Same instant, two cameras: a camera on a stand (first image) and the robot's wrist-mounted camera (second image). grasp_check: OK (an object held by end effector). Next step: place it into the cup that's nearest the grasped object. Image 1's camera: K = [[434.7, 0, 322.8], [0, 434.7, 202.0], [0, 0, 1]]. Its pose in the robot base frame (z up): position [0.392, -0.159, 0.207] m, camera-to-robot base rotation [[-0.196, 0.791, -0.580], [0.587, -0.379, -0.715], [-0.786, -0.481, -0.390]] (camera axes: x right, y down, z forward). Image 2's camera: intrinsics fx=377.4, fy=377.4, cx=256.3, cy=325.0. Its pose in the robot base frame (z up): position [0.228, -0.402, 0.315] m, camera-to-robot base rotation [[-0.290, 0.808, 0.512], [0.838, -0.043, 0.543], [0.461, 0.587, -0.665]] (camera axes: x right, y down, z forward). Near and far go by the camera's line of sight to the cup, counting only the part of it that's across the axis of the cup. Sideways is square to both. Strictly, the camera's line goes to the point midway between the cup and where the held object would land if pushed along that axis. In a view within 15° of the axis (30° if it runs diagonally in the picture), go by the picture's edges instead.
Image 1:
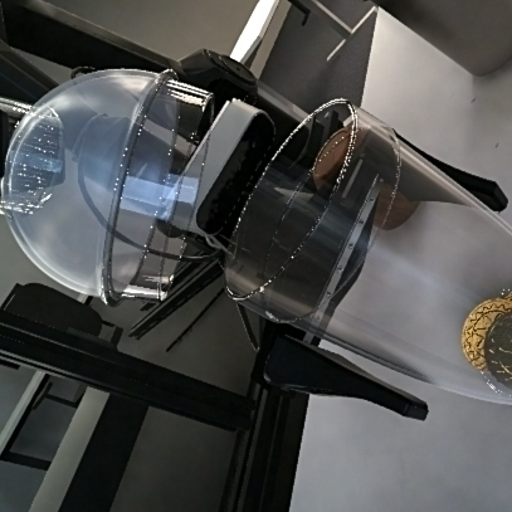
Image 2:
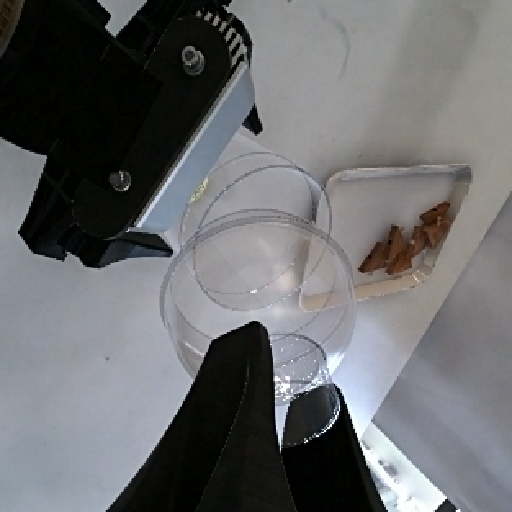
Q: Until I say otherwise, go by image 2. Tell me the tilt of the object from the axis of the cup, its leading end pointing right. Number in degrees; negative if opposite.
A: 16.6
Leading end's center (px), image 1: (189, 197)
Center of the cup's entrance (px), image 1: (282, 193)
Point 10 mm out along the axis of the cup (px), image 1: (260, 180)
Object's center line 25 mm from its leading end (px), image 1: (120, 181)
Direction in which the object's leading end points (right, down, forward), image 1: [0.95, 0.23, 0.21]
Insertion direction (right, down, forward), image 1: [0.79, 0.48, 0.39]
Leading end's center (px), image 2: (254, 286)
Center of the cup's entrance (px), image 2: (267, 246)
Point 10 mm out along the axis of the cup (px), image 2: (276, 255)
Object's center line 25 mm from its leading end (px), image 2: (262, 321)
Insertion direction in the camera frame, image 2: [-0.46, -0.59, 0.67]
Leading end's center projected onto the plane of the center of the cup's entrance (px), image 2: (231, 259)
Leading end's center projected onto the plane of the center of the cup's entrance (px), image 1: (251, 230)
